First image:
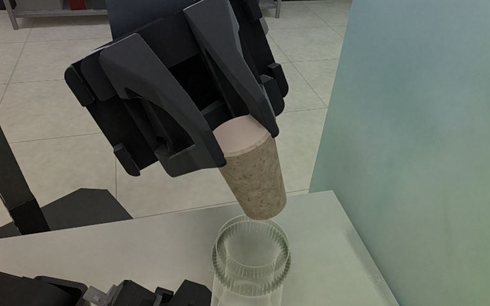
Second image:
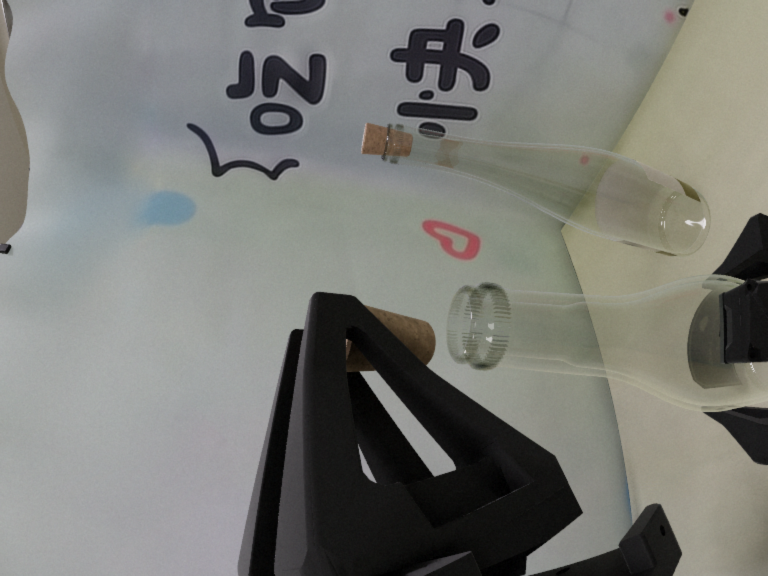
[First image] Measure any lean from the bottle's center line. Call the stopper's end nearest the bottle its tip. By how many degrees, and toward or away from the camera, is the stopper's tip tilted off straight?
2 degrees, toward the camera.

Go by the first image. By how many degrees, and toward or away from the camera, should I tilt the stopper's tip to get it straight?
2 degrees, away from the camera.

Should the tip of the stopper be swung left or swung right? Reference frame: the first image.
It should be swung left.

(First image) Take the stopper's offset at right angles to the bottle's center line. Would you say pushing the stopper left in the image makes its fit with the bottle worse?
No

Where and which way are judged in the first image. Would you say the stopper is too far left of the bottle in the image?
No

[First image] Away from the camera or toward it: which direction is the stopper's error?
Away from the camera.

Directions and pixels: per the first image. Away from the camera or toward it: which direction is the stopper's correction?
Toward the camera.

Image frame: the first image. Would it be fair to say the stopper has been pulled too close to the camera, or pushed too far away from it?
pushed
